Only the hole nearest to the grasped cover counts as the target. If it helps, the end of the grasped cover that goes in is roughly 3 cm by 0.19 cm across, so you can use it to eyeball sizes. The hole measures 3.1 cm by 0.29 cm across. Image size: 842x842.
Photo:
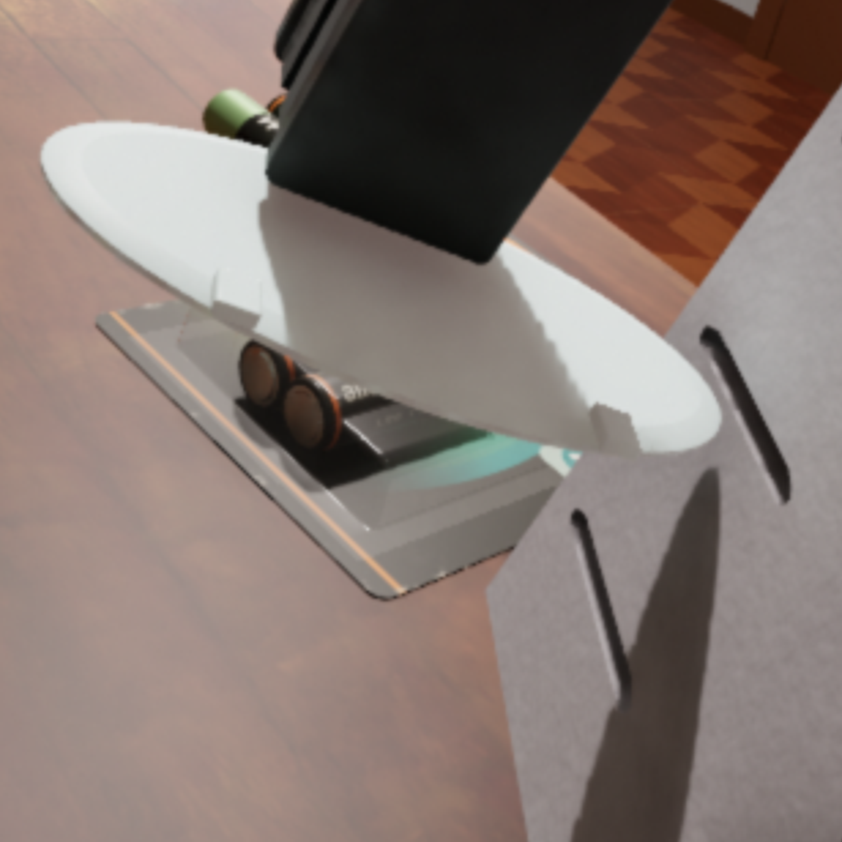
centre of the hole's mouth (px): (743, 405)
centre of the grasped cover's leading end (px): (715, 402)
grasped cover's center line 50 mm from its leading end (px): (253, 229)
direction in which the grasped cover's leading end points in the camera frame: [0.85, 0.37, 0.38]
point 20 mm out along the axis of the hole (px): (579, 330)
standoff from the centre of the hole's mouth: 0.2 cm
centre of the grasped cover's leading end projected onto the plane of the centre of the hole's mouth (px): (729, 409)
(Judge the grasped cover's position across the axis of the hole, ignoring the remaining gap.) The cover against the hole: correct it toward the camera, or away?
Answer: toward the camera
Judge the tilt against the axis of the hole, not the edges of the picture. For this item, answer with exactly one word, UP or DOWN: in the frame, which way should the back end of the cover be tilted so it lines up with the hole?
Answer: UP
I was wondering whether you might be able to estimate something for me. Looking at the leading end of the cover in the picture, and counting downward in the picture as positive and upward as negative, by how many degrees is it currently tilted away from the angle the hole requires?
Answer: -3°
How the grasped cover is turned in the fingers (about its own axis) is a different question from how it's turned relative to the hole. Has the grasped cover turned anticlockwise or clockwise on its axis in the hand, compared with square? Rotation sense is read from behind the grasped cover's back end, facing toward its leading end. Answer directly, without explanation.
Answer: anticlockwise
